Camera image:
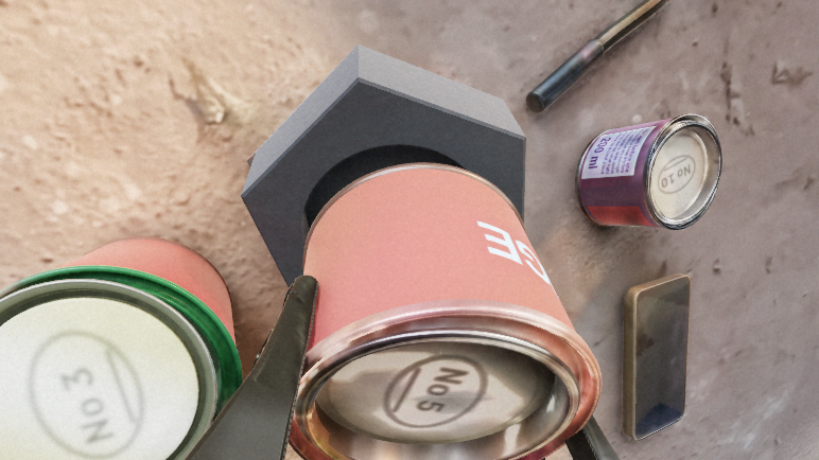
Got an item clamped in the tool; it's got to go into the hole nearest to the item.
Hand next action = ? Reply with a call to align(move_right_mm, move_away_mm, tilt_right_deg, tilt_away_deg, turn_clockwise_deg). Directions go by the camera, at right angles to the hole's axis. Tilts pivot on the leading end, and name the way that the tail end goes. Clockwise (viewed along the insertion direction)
align(-6.3, 16.4, 1, 3, 0)
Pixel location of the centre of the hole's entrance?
(396, 235)
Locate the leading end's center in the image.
(416, 269)
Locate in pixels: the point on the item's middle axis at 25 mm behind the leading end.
(421, 317)
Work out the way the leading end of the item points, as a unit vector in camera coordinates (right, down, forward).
[-0.06, -0.69, 0.72]
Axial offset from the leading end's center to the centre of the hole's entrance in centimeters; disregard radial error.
4.44 cm
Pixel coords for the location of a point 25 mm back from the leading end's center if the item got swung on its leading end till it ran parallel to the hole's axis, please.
(423, 319)
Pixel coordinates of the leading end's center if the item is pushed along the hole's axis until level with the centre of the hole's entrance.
(406, 202)
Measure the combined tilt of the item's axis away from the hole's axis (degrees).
2.6
